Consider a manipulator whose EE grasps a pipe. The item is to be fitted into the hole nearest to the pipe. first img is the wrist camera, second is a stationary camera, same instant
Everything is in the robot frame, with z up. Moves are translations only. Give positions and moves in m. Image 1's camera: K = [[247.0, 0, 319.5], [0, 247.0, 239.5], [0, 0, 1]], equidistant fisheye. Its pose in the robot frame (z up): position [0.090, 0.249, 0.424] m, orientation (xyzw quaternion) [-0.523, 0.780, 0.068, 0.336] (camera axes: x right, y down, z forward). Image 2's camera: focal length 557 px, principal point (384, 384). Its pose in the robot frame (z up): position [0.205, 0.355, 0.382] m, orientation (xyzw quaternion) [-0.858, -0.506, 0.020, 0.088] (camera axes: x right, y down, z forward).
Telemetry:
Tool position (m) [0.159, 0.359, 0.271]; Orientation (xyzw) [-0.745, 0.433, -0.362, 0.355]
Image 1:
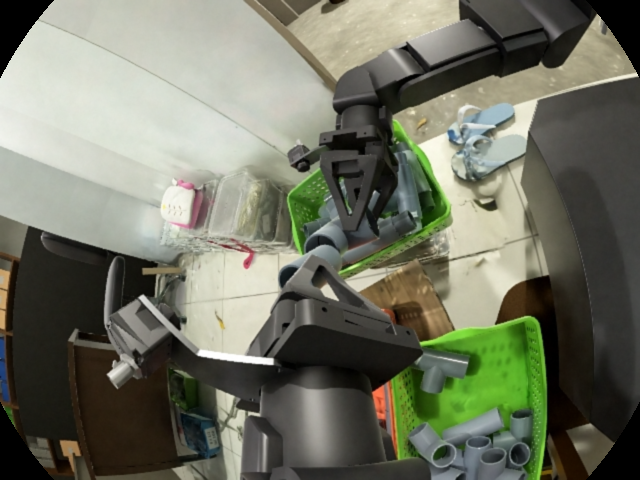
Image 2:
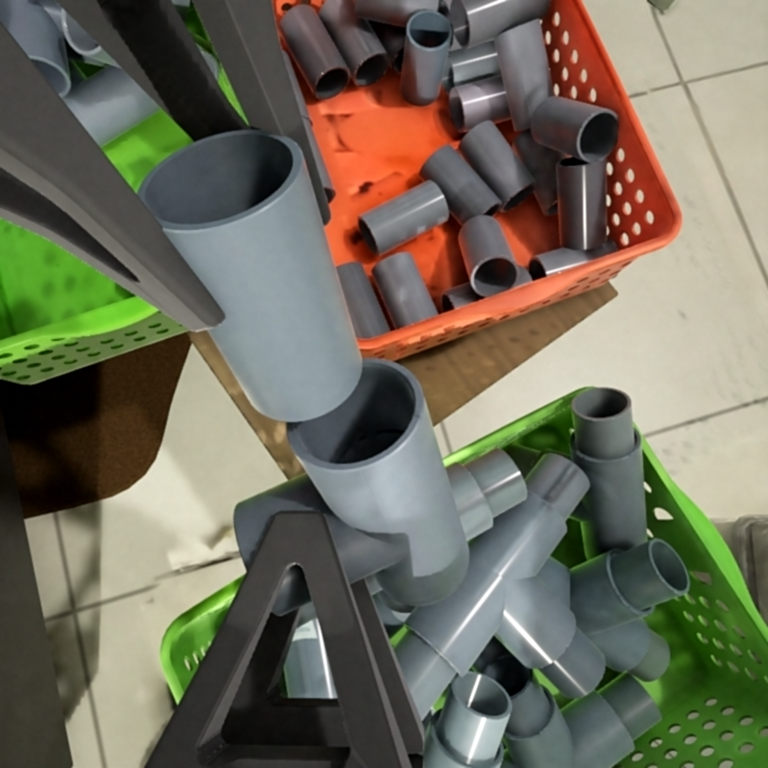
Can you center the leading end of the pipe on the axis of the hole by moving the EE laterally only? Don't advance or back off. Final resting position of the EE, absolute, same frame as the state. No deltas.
[0.166, 0.366, 0.276]

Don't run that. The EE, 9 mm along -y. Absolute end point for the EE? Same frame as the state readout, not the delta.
[0.159, 0.350, 0.271]
